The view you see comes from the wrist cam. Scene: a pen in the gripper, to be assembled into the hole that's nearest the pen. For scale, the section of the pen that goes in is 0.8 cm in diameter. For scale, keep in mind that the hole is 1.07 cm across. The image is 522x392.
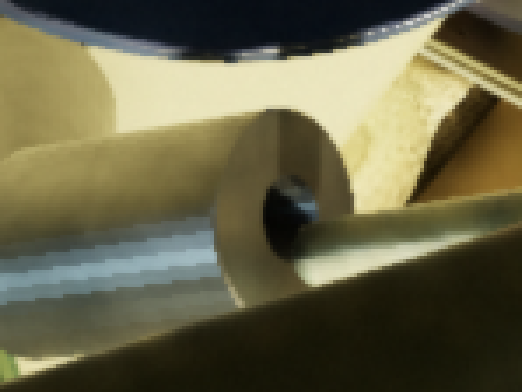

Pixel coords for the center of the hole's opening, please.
[290, 217]
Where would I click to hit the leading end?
[318, 253]
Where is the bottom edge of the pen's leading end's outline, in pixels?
[320, 286]
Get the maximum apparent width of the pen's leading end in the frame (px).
67 px
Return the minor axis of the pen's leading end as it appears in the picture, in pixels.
54 px
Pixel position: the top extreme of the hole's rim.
[287, 173]
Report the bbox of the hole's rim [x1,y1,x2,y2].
[262, 173, 317, 261]
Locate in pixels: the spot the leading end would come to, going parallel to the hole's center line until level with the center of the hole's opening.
[294, 256]
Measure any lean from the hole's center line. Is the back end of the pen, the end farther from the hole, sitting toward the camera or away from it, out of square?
Toward the camera
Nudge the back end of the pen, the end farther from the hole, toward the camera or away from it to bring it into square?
Away from it
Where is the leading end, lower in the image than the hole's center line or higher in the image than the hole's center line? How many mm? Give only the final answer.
lower, 4.7 mm
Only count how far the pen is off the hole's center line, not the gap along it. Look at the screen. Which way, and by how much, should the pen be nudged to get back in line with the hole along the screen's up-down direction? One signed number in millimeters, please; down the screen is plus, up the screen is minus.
-4.7 mm
